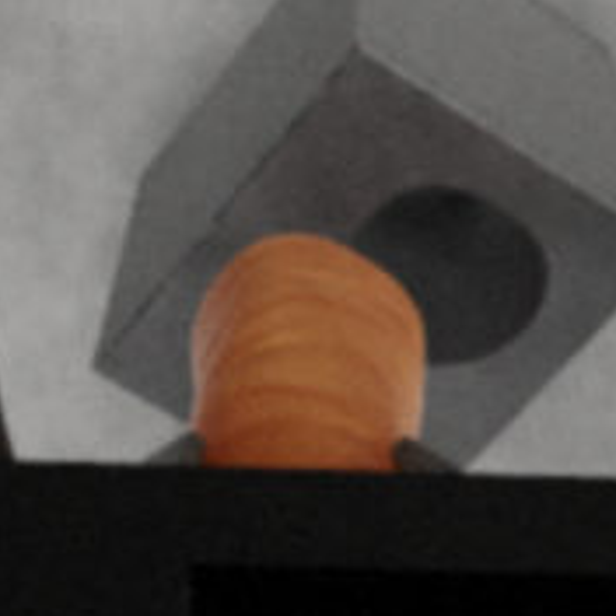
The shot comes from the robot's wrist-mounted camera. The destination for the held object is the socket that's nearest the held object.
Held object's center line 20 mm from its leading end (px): [298, 456]
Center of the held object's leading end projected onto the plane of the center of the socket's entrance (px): [310, 219]
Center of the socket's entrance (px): [438, 278]
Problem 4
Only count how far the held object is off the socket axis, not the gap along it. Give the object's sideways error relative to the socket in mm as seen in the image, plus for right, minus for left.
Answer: -19.5 mm
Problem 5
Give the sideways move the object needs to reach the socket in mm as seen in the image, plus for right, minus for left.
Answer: +19.5 mm
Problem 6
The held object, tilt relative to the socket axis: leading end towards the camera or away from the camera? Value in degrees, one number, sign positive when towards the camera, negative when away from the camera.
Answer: -5.1
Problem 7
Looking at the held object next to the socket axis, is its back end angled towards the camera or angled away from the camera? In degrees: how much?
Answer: Towards, 5.1°
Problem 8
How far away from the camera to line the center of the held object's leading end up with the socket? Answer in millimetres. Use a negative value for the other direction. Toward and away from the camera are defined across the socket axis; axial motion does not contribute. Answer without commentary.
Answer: 10.7
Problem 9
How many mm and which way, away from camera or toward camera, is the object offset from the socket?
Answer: 10.7 mm toward the camera.
